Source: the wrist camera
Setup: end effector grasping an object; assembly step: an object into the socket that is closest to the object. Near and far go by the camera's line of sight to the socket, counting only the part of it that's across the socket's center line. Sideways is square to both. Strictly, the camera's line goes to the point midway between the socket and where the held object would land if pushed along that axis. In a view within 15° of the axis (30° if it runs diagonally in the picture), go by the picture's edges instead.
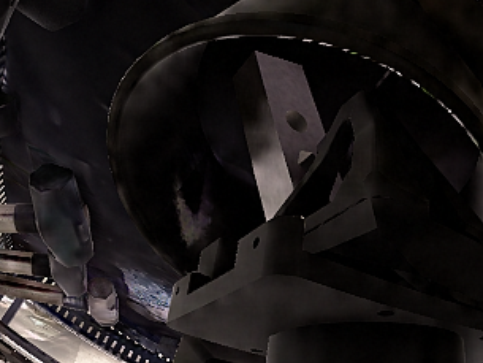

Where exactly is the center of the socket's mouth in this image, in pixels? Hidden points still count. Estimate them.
[310, 163]

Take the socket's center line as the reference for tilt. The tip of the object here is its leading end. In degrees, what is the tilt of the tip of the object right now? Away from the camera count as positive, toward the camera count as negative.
-12°

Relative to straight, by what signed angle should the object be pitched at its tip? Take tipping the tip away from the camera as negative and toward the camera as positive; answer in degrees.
-12°

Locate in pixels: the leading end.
[325, 155]

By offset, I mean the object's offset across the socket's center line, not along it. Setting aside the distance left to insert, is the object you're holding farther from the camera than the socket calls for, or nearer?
Farther

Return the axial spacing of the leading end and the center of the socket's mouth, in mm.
4.7 mm

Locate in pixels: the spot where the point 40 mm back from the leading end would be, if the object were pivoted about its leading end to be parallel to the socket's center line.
[388, 102]

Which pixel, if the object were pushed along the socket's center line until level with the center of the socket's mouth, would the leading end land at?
[319, 161]

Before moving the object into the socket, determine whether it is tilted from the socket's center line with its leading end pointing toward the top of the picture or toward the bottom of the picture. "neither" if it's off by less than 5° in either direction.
Down

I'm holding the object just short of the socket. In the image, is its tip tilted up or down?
Down

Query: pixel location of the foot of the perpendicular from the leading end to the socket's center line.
[316, 158]

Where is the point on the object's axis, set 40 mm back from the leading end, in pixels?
[383, 87]

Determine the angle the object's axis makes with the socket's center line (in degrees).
15°
